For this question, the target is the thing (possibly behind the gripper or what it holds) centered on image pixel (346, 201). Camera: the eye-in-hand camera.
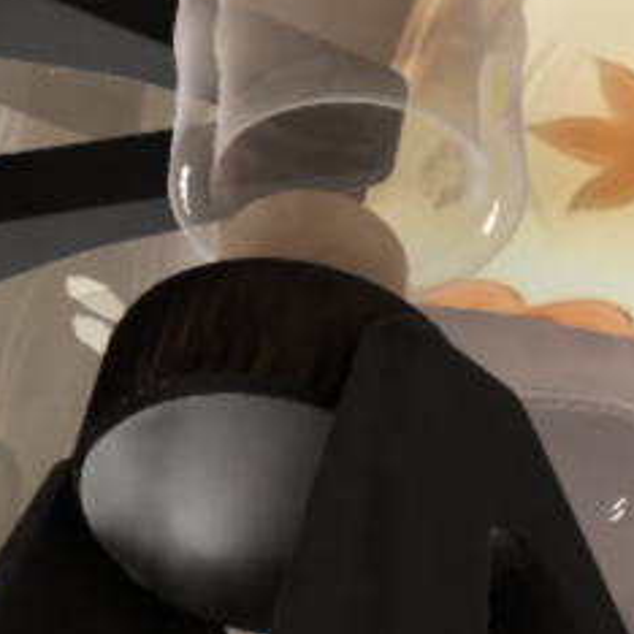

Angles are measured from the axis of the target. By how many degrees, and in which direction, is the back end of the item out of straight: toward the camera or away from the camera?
6°, toward the camera

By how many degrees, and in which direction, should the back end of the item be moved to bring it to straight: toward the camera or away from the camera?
6°, away from the camera

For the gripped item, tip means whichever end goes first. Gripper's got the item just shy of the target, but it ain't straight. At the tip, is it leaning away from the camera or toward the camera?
Away

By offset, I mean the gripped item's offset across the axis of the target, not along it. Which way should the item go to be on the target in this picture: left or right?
right

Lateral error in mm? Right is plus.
-2.5 mm

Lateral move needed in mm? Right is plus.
2.5 mm

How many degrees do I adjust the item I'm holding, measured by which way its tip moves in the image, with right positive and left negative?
-6°

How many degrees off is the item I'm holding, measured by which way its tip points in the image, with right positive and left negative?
6°

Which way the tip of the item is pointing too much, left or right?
It points too much to the right.
